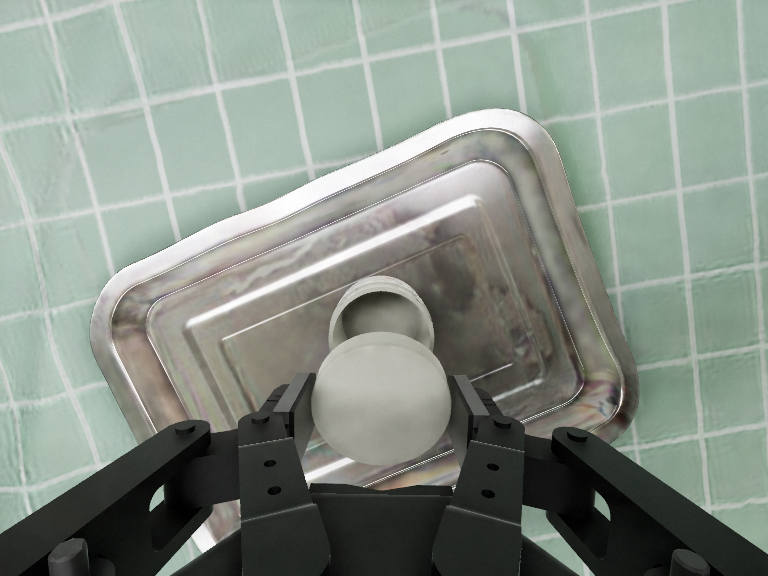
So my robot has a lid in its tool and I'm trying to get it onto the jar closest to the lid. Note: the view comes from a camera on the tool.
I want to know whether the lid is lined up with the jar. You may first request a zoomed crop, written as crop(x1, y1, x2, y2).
crop(200, 170, 540, 510)
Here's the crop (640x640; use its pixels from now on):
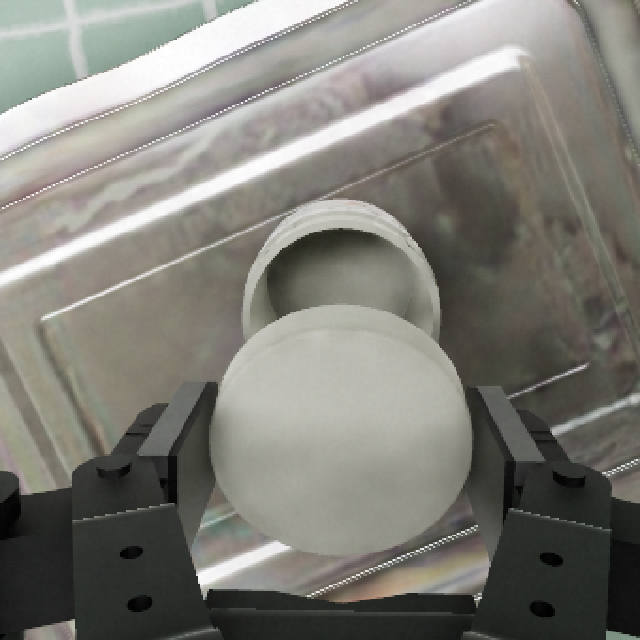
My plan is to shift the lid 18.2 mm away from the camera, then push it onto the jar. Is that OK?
Not yet. That move goes the wrong way. Swing the lid's tail end 11° towards the camera, pivoting on its leading end. Shift the lid 18.2 mm towards the camera. Then guide it straight on.
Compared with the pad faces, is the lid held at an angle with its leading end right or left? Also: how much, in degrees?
0°
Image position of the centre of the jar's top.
[341, 319]
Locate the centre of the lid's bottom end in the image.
[341, 417]
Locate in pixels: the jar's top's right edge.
[442, 316]
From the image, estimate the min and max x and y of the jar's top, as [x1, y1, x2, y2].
[243, 221, 440, 413]
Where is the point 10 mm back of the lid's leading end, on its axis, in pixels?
[341, 445]
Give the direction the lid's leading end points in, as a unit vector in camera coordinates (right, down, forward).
[0.00, -0.30, 0.95]
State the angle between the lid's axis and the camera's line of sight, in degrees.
33°
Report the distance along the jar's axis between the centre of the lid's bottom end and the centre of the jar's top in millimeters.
Unclear from nearly end-on: probably 5 to 22 mm. A look from the side would settle it.
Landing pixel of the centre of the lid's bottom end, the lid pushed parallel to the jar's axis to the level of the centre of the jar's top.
[341, 395]
